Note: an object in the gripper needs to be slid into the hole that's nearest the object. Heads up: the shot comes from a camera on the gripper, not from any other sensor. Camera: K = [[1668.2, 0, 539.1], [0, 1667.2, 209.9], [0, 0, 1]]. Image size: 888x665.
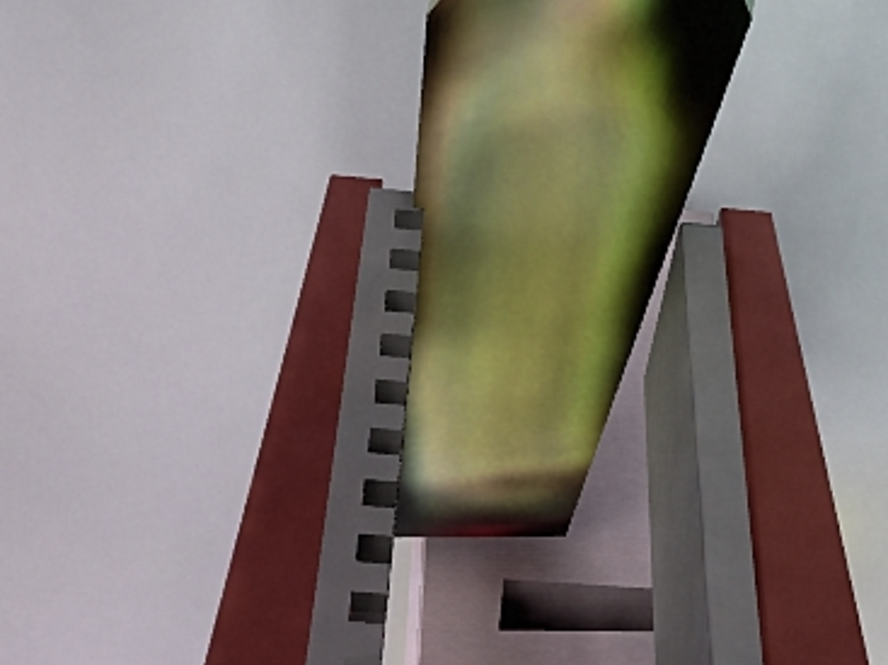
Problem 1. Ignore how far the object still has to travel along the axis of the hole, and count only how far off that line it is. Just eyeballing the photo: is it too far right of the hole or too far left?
It's too far left.
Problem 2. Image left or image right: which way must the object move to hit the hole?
Image right
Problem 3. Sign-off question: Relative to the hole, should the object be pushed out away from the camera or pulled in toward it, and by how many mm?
In toward the camera, 6.9 mm
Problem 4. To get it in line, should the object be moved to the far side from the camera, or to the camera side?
To the camera side, 6.9 mm.
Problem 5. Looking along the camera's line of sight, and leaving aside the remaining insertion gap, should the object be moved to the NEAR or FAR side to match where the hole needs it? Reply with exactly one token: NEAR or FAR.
NEAR
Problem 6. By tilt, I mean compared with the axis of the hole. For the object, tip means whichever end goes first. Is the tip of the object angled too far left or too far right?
Too far left
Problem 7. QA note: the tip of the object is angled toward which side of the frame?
Left
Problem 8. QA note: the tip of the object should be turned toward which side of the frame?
Right
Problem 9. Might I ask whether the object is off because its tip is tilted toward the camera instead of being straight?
No
